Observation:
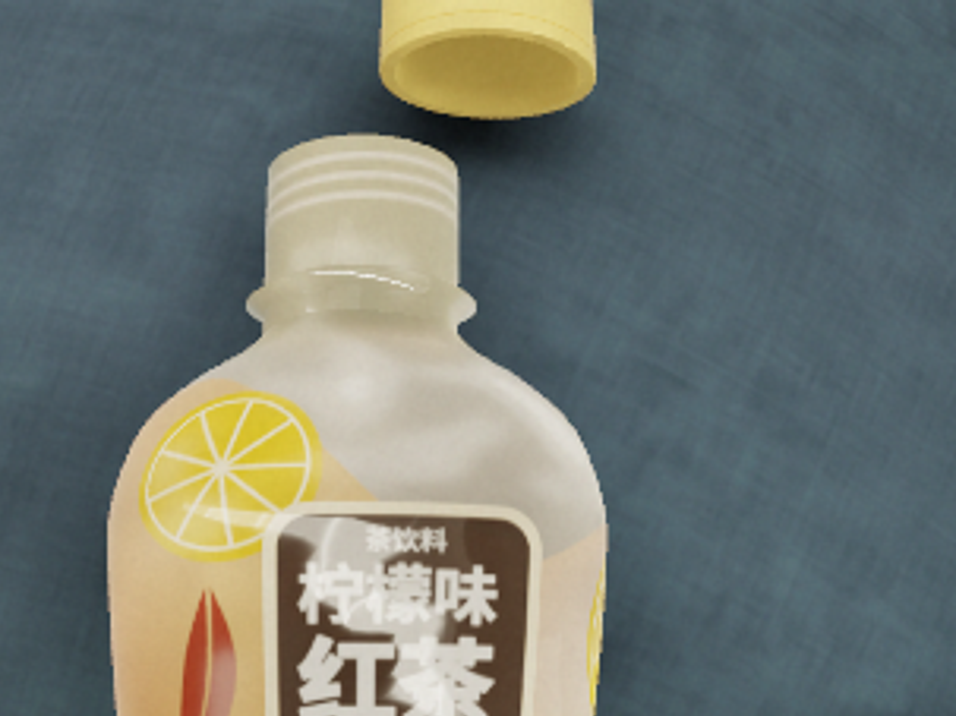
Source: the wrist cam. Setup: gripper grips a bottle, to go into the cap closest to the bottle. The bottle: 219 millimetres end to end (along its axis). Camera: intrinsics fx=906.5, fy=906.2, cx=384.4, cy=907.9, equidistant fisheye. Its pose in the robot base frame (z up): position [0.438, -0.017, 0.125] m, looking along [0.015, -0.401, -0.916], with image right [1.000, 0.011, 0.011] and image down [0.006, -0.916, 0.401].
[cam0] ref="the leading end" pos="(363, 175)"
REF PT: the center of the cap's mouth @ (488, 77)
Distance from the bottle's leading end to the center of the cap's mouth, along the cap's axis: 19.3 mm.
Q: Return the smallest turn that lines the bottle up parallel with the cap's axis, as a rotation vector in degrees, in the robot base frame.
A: [4, 0, 0]

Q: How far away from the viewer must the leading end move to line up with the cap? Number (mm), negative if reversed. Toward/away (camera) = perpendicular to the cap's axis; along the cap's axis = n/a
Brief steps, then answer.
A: Leading end at (363, 175), cap at (488, 77)
Gap along the axis ≈ 19.3 mm
Pushed straight in, it lands at (365, 65)
Its miss has a component of 10.4 px toward the viewer
Scale that way ≈ 3.01 px/mm
Offset = 10.4 / 3.01 = 3.5 mm
=> 3.5

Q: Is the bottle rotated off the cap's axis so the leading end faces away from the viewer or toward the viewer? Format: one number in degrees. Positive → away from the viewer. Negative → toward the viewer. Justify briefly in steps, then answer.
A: If it were straight, the bottle would be seen about 67° from end-on
It's seen about 64° from end-on
Its tail end leans 67 - 64 = 3° toward the viewer, so its leading end points away from the viewer
=> 3

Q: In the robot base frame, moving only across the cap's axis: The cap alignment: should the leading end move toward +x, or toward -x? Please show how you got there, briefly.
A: Move to the right ≈ 17.3 mm, along [1.00, 0.00, 0.05]
Move away from the viewer ≈ 3.4 mm, along [0.05, 0.00, -1.00]
x: 17.3 × 1.0 + 3.4 × 0.05 = 17.5 mm
=> +x

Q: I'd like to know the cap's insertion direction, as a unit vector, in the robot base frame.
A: [0.00, 1.00, 0.00]

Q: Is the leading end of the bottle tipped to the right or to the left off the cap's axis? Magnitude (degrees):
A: 0°

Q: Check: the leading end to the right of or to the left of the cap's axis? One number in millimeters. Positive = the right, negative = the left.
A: -17.3

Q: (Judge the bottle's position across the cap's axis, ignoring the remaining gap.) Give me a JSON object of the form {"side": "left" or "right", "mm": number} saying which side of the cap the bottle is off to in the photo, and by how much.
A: {"side": "left", "mm": 17.3}

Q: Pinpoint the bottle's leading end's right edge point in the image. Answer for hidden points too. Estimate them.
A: (458, 176)

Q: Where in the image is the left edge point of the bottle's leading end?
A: (269, 179)

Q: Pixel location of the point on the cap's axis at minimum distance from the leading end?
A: (488, 186)
